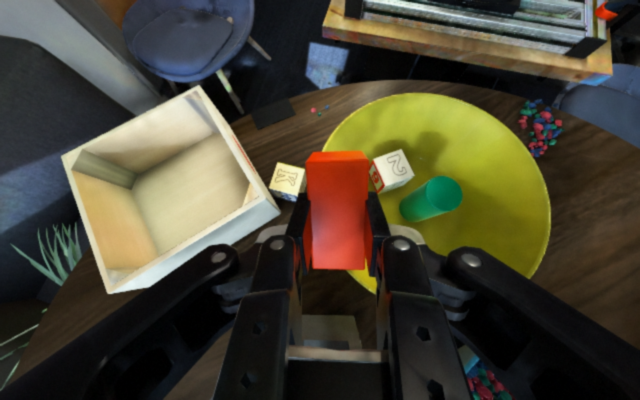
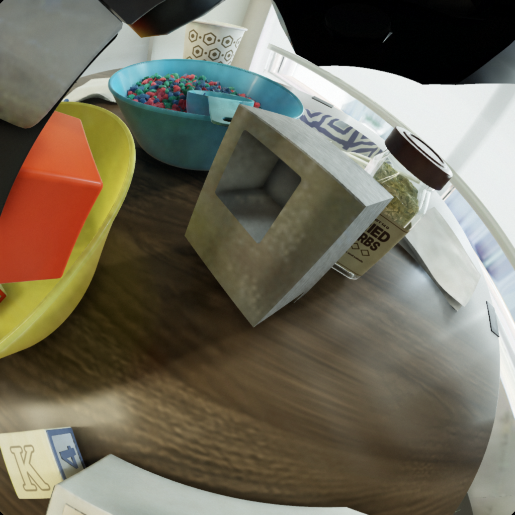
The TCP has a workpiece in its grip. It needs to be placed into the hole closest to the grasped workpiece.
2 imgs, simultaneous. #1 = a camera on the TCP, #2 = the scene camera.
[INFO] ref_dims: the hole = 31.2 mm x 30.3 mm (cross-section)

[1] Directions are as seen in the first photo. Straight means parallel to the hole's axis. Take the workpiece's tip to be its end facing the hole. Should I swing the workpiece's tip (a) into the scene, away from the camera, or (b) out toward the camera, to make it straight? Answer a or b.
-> b
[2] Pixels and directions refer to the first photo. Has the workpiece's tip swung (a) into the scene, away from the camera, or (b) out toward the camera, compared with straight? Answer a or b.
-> a
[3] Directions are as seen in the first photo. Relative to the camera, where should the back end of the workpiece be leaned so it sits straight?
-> Away from the camera
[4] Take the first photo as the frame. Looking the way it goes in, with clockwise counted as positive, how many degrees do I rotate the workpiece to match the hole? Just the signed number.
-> -4
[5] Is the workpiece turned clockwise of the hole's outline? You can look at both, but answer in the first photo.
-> Yes.
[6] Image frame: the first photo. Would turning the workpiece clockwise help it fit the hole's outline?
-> No.
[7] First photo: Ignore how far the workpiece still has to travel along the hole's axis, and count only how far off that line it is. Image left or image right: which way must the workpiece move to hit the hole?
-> Image left
